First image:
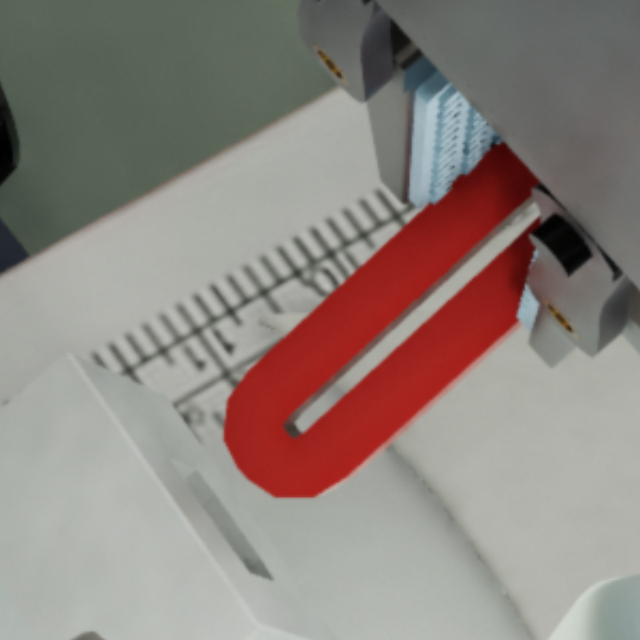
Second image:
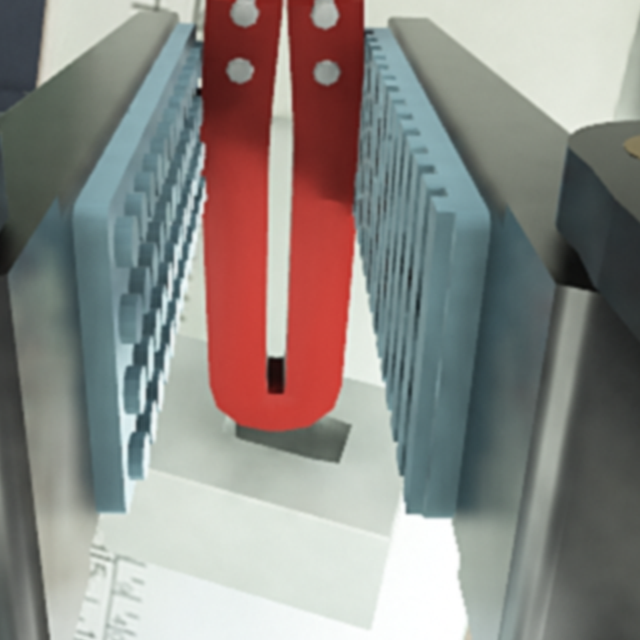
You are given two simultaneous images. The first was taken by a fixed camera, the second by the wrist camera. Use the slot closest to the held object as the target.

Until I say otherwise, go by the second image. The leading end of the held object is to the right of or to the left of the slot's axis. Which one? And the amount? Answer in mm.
2.0 mm left
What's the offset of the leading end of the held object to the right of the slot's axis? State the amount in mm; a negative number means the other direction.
-2.0
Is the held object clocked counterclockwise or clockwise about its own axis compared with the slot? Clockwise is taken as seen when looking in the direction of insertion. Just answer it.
Counterclockwise
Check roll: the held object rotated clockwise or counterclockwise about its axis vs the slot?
Counterclockwise
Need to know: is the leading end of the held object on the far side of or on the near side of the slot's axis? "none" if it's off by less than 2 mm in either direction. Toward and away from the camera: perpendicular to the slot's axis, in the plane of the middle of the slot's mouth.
Near side
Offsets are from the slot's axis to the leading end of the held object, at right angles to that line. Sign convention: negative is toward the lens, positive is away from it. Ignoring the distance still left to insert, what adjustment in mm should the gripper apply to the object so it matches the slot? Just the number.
3.7
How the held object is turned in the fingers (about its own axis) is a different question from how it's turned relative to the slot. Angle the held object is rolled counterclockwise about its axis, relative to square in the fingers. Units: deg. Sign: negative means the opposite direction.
0
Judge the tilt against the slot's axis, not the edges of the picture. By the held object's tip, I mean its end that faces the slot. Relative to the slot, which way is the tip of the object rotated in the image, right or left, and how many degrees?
Right, 2 degrees
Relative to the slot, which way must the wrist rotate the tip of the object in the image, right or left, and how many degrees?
Left, 2 degrees
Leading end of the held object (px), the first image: (249, 471)
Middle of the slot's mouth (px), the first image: (222, 520)
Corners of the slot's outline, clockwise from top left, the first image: (168, 458), (198, 470), (277, 582), (248, 572)
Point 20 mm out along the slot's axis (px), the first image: (336, 423)
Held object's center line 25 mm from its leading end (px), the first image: (388, 344)
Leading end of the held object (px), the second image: (274, 411)
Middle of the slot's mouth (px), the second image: (286, 427)
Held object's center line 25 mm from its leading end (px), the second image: (277, 286)
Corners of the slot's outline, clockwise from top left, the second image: (238, 391), (352, 422), (338, 466), (218, 433)
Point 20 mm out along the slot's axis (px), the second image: (294, 337)
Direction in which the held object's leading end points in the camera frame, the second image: [-0.03, 0.76, 0.65]
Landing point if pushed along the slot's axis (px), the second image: (272, 444)
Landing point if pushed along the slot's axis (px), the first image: (205, 509)
